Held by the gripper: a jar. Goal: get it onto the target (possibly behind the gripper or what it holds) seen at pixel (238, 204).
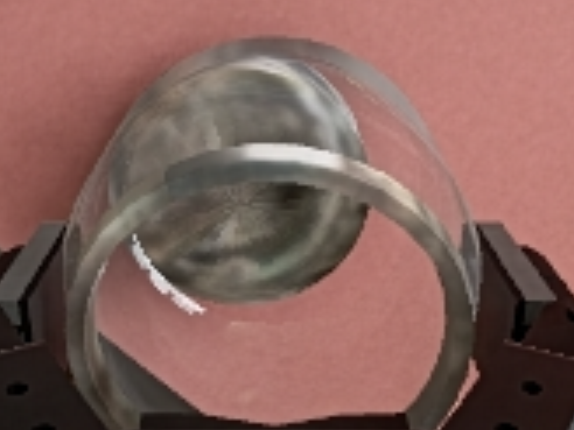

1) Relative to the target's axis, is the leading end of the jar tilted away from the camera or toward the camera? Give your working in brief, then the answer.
If it were straight, the jar would be seen about 26° from end-on
It's seen about 23° from end-on
Its tail end leans 26 - 23 = 3° toward the camera, so its leading end points away from the camera
Answer: away
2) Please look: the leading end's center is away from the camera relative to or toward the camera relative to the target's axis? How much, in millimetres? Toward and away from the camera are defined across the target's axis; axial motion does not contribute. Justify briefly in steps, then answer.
Leading end at [273, 197], target at [238, 204]
Gap along the axis ≈ 19.8 mm
Pushed straight on, it lands at [271, 162]
Its miss has a component of 42.4 px toward the camera
Scale that way ≈ 3.56 px/mm
Offset = 42.4 / 3.56 = 11.9 mm
Answer: toward, 11.9 mm
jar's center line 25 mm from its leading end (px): [271, 246]
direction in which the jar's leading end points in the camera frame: [0.01, -0.38, 0.92]
